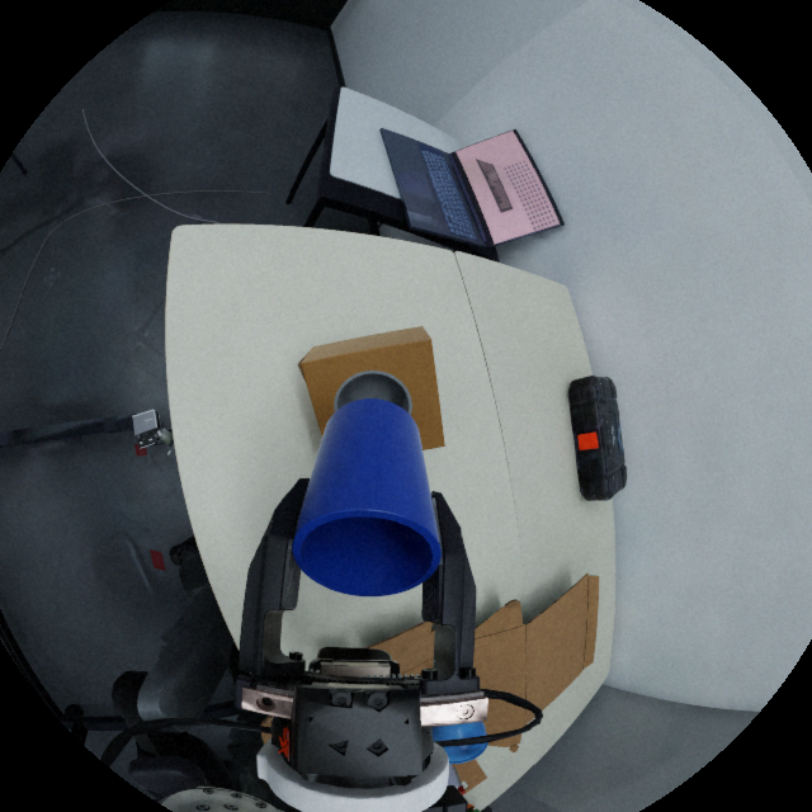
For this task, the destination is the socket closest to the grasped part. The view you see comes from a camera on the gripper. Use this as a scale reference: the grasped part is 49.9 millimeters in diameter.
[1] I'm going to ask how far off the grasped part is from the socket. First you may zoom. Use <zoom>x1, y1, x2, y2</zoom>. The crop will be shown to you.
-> <zoom>130, 240, 490, 600</zoom>
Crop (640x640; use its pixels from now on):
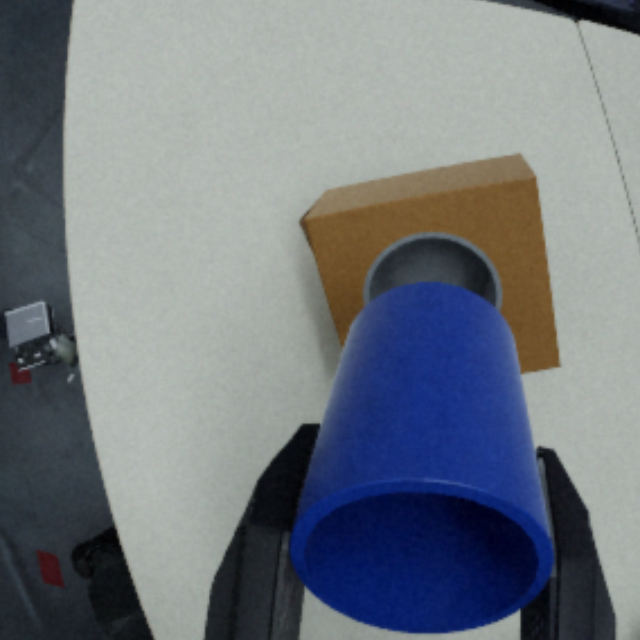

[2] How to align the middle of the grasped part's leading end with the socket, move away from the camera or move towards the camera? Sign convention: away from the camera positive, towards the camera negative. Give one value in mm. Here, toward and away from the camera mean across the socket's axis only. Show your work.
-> Leading end at (430, 359), socket at (432, 298)
Gap along the axis ≈ 75.1 mm
Pushed straight in, it lands at (433, 264)
Its miss has a component of 33.7 px towards the camera
Scale that way ≈ 2.23 px/mm
Offset = 33.7 / 2.23 = 15.1 mm
Answer: 15.1

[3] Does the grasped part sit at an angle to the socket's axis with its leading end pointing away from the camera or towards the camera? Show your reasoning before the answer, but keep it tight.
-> If it were straight, the grasped part would be seen about 31° from end-on
It's seen about 33° from end-on
Its rear end leans 33 - 31 = 2° away from the camera, so its leading end points towards the camera
Answer: Towards
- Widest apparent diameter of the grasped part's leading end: 171 px
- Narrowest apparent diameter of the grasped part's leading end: 144 px
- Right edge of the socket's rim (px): (496, 300)
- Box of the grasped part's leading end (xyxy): [345, 281, 516, 426]
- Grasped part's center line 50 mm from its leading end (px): (424, 483)
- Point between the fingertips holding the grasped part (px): (426, 440)
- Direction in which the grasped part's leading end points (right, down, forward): [-0.06, -0.45, 0.89]
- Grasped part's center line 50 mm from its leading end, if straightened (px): (428, 477)
